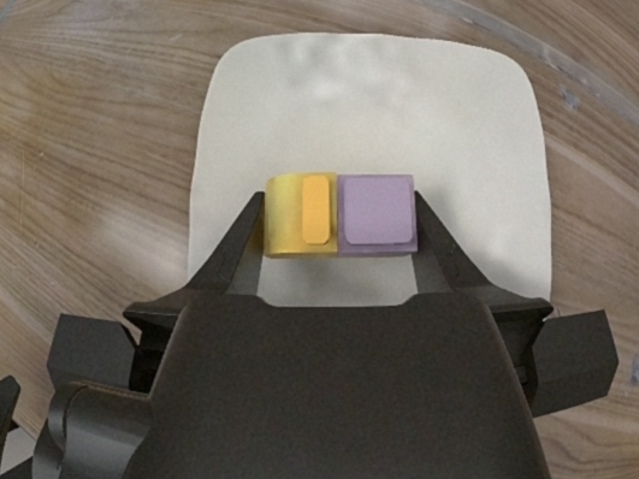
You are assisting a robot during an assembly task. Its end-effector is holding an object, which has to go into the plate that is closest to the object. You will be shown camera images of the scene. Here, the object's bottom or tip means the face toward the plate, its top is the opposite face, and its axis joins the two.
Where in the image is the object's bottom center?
[336, 225]
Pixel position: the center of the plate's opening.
[383, 200]
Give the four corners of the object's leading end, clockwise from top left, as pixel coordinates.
[271, 194], [400, 192], [403, 256], [270, 258]
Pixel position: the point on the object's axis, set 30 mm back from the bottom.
[337, 212]
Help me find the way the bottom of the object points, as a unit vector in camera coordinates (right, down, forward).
[0.03, 0.16, 0.99]
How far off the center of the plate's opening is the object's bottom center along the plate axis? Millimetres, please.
Unclear when looking along the axis: probably 5 to 25 mm. A side view would settle it.
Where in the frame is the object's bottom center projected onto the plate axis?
[387, 195]
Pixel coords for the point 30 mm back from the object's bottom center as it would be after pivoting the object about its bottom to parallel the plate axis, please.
[338, 217]
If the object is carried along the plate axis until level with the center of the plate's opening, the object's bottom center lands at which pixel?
[336, 227]
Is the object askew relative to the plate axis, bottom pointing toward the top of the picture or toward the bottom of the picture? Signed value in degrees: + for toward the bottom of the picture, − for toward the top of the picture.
4
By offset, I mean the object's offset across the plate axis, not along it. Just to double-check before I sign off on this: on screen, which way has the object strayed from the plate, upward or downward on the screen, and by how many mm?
Downward, 15 mm
